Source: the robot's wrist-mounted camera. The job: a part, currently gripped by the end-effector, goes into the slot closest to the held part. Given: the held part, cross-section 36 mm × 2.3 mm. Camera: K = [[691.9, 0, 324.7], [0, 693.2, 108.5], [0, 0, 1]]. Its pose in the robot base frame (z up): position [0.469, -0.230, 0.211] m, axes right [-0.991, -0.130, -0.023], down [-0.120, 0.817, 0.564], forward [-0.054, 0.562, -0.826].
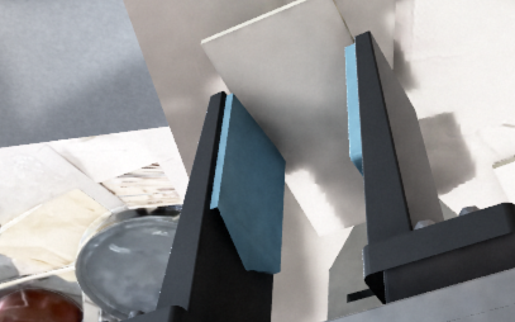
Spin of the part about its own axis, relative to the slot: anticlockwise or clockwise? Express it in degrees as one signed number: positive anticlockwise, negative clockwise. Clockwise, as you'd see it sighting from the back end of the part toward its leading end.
0

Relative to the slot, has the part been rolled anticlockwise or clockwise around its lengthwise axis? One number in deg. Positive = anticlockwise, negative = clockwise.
0

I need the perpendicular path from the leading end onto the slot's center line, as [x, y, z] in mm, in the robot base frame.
[1.0, 0.6, 4.9]

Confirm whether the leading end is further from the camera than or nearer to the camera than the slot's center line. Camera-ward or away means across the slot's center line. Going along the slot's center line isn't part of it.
Further

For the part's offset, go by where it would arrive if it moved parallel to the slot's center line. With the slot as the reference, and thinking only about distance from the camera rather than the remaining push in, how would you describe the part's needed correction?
Closer to the camera

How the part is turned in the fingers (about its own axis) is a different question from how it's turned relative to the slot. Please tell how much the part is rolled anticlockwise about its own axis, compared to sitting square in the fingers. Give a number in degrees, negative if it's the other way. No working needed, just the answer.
2

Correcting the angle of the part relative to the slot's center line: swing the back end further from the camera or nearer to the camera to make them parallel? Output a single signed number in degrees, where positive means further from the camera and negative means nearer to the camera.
-2

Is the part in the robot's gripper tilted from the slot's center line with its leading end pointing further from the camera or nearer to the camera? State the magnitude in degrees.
Nearer, 2 degrees

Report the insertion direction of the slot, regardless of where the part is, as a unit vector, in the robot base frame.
[-0.53, 0.85, 0.00]

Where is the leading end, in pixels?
[373, 216]

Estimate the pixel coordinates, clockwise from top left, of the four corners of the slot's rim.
[347, 294], [457, 264], [458, 272], [346, 302]

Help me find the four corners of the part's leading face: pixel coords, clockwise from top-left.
[319, 231], [430, 196], [430, 201], [319, 236]

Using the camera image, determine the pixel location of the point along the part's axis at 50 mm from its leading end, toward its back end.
[301, 85]

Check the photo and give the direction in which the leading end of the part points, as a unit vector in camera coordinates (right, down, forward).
[0.42, 0.77, 0.48]

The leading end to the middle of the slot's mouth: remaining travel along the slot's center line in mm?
25.3 mm

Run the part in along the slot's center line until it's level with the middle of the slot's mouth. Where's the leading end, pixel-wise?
[403, 270]
